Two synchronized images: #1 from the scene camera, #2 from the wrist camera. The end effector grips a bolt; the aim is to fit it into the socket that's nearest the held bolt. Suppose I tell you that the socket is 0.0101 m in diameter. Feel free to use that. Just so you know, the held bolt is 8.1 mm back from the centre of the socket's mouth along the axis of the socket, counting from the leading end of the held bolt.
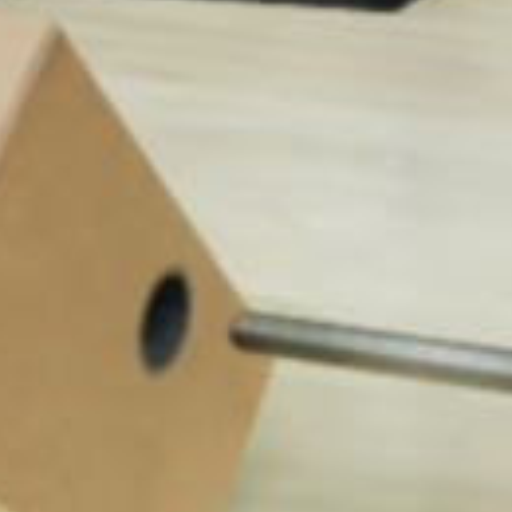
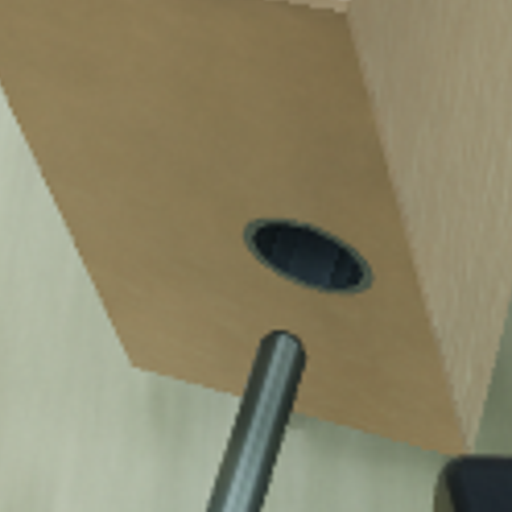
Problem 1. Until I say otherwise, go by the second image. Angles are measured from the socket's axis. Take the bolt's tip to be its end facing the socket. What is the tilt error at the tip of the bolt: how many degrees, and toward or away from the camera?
4.6° away from the camera
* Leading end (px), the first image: (236, 329)
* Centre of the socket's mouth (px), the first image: (166, 320)
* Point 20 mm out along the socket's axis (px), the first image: (342, 361)
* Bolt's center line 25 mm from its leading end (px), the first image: (468, 365)
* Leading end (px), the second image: (286, 340)
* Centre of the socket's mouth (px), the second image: (307, 256)
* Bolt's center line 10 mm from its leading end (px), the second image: (252, 449)
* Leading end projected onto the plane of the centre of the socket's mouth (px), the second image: (313, 255)
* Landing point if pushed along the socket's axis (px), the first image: (166, 313)
